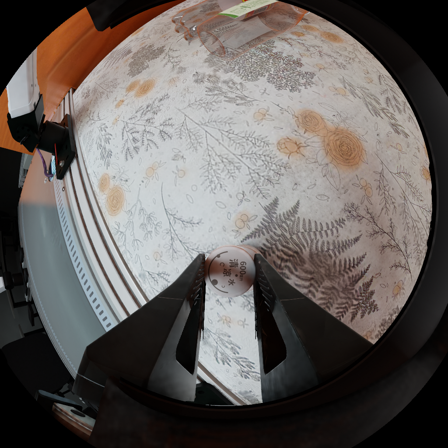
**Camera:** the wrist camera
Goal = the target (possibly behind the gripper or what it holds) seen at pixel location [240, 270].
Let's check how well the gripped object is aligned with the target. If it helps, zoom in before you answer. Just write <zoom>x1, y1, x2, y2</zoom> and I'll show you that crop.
<zoom>160, 220, 270, 330</zoom>
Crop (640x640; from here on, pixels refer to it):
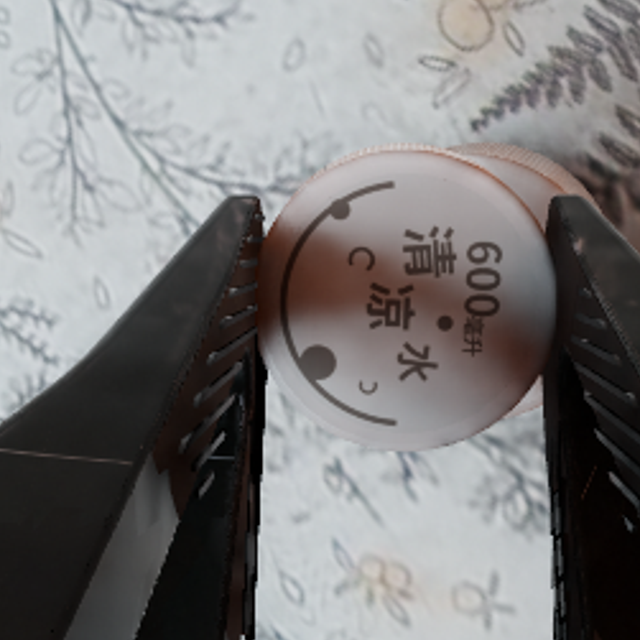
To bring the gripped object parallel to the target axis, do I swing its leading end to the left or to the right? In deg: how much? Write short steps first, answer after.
Leading end at [403, 282]
10 mm back along its center line: [405, 296]
If it were straight, that would be at [378, 304]
The difference has a component of 25.5 px to the right
At about 10.32 px/mm, that's 25.5 / 10.32 = 2.5 mm
Its back end leans asin(2.5 / 10) = 14° that way, so its leading end points to the left
So: 14° right
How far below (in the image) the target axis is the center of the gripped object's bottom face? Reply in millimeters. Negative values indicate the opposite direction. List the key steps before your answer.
Leading end at [403, 282], target at [468, 293]
Gap along the axis ≈ 33.9 mm
Pushed straight on, it lands at [461, 230]
Its miss has a component of 62.9 px toward the top of the picture
Scale that way ≈ 7.18 px/mm
Offset = 62.9 / 7.18 = 8.8 mm
So: -8.8
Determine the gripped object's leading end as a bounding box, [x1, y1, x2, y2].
[263, 143, 542, 416]
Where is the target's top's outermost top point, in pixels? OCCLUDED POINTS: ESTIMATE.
[469, 154]
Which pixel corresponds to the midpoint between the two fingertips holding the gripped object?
[405, 244]
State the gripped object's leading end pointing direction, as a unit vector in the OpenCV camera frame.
[0.01, 0.11, 0.99]
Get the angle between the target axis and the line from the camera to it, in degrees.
16
